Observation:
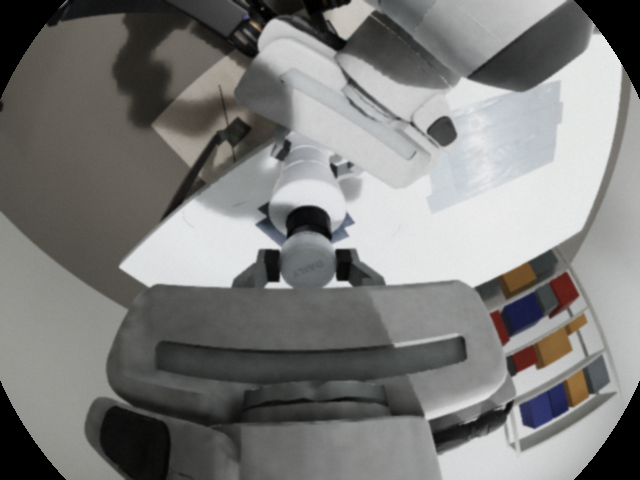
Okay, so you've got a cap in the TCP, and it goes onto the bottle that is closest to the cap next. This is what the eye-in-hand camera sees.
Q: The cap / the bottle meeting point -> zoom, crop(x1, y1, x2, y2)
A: crop(260, 200, 360, 300)
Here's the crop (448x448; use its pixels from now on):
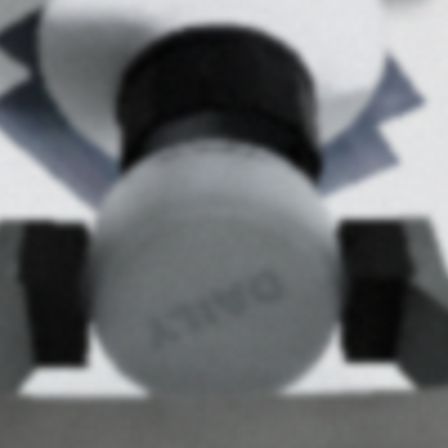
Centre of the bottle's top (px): (220, 178)
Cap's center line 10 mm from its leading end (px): (214, 284)
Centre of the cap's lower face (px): (213, 253)

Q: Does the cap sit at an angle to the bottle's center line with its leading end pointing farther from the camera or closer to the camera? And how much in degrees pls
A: 23° farther

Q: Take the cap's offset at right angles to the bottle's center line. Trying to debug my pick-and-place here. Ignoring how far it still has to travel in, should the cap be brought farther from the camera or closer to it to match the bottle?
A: Closer
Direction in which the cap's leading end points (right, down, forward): [-0.06, -0.42, 0.91]
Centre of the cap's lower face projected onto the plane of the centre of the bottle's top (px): (210, 196)
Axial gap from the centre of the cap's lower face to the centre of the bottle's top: 12.4 mm

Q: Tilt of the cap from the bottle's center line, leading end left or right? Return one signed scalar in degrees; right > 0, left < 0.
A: 0

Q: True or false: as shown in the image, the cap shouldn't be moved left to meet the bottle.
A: True

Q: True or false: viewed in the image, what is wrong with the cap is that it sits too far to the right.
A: False
